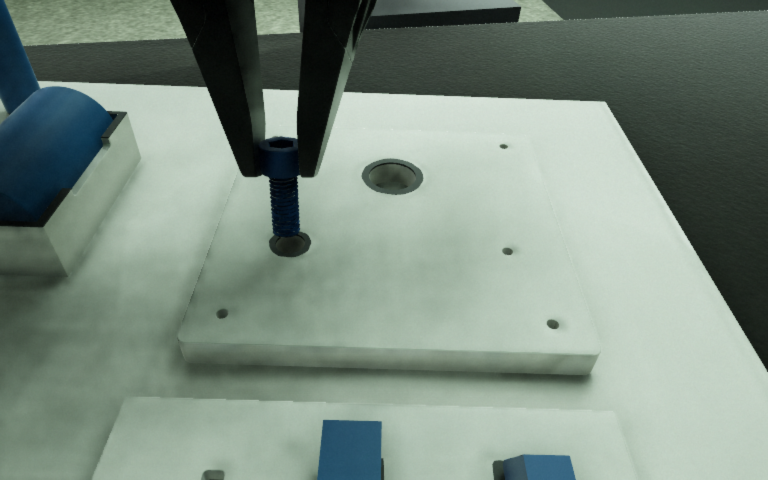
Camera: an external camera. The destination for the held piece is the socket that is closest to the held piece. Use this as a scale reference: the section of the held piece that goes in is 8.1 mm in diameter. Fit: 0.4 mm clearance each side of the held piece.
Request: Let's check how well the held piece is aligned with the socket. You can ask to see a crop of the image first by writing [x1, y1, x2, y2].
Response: [200, 150, 370, 320]
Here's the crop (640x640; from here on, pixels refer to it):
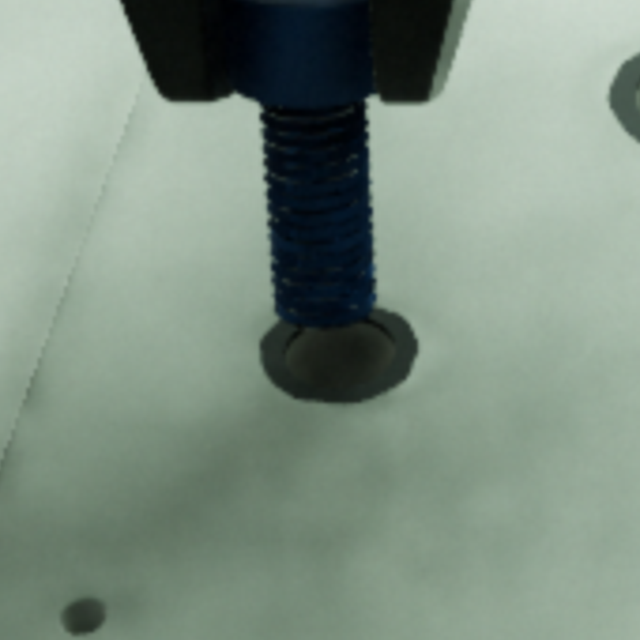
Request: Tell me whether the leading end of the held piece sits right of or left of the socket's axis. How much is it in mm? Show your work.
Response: Bottom at (325, 308), socket at (339, 350)
Gap along the axis ≈ 5.2 mm
Pushed straight in, it lands at (331, 356)
Its miss has a component of 9.1 px left
Scale that way ≈ 12.32 px/mm
Offset = 9.1 / 12.32 = 0.7 mm
=> 0.7 mm left
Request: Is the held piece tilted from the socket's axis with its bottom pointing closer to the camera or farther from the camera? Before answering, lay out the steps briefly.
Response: If it were straight, the held piece would be seen about 49° from end-on
It's seen about 61° from end-on
Its upper end leans 61 - 49 = 12° farther from the camera, so its bottom points closer to the camera
=> closer
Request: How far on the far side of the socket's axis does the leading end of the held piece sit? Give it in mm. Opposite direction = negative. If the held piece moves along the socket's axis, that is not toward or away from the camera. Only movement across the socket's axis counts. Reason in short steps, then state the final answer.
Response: Bottom at (325, 308), socket at (339, 350)
Gap along the axis ≈ 5.2 mm
Pushed straight in, it lands at (331, 356)
Its miss has a component of 5.0 px closer to the camera
Scale that way ≈ 8.1 px/mm
Offset = 5.0 / 8.1 = 0.6 mm
=> -0.6
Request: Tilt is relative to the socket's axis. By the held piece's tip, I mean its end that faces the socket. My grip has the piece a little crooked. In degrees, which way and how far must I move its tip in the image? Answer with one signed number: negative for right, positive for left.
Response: -3°
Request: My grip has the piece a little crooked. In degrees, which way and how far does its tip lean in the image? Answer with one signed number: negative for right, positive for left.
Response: 3°
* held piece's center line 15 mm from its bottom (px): (315, 138)
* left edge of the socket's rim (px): (283, 356)
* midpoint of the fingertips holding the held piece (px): (323, 100)
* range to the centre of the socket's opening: 17.3 cm
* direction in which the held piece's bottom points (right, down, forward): [-0.04, 0.87, 0.50]
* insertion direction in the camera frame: [-0.03, 0.75, 0.67]
